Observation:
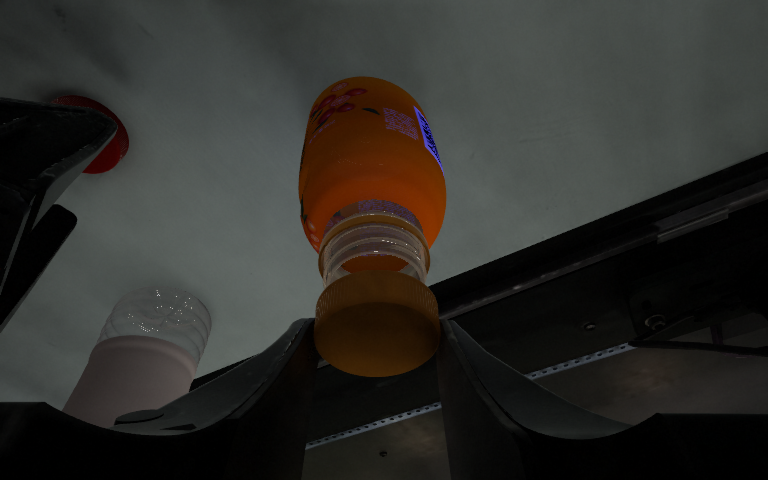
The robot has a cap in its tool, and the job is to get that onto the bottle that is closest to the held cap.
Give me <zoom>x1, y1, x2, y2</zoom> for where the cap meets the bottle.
<zoom>270, 200, 440, 370</zoom>
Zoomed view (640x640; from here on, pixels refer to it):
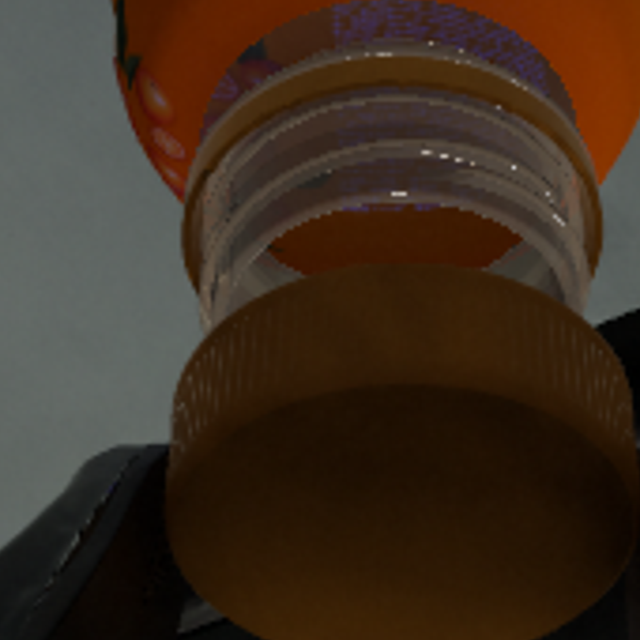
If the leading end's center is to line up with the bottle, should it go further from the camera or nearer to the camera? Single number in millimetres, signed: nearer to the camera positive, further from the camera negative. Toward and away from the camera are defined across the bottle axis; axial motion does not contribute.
3.1
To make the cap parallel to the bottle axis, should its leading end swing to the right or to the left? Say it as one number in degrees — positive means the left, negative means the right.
1
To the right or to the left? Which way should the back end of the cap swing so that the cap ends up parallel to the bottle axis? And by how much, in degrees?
1 degree right
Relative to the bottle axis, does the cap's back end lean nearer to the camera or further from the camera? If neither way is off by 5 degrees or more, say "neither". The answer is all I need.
neither
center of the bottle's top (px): (396, 331)
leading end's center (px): (402, 425)
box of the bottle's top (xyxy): [209, 193, 583, 450]
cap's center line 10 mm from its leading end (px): (404, 519)
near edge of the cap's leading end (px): (397, 260)
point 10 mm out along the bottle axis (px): (399, 417)
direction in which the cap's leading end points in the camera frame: [-0.02, -0.65, 0.76]
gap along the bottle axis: 8.3 mm
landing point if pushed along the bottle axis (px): (400, 354)
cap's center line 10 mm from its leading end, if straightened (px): (406, 520)
